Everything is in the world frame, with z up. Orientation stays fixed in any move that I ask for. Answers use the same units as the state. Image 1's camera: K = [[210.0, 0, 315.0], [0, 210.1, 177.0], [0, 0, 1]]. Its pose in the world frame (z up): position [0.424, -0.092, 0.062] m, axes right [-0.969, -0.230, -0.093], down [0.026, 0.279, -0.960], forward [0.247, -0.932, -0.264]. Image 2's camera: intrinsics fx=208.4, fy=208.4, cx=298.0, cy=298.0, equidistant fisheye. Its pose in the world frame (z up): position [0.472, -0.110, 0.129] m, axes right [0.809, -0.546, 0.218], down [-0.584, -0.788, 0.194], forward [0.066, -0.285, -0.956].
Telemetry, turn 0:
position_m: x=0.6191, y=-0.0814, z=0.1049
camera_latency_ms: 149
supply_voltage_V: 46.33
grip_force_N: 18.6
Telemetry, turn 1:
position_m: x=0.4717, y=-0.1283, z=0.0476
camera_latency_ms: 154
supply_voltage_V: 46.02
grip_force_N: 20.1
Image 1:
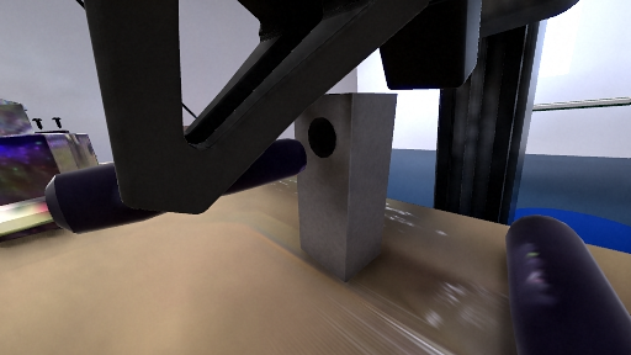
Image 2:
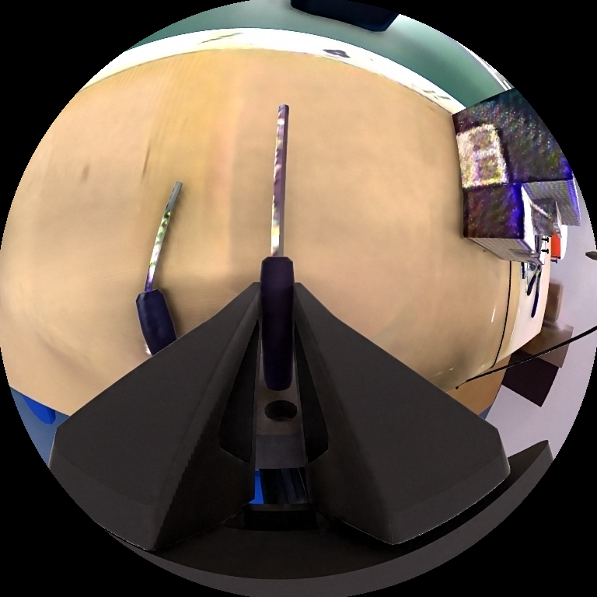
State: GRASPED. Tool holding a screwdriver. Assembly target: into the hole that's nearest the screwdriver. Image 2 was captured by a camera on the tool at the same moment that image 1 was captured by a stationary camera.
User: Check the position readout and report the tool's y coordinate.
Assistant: -0.1283 m
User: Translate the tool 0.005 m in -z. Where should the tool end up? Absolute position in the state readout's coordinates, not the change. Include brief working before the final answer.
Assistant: Now at x=0.4717, y=-0.1283, z=0.0476
Move by x=0.0000, y=0.0000, z=-0.0050
x: 0.4717 + 0.0000 = 0.4717
y: -0.1283 + 0.0000 = -0.1283
z: 0.0476 - 0.0050 = 0.0426
Answer: x=0.4717, y=-0.1283, z=0.0426
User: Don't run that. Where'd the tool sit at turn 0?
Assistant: x=0.6191, y=-0.0814, z=0.1049
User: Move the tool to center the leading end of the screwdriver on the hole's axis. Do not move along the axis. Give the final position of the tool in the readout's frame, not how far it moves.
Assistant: x=0.4718, y=-0.1283, z=0.0522
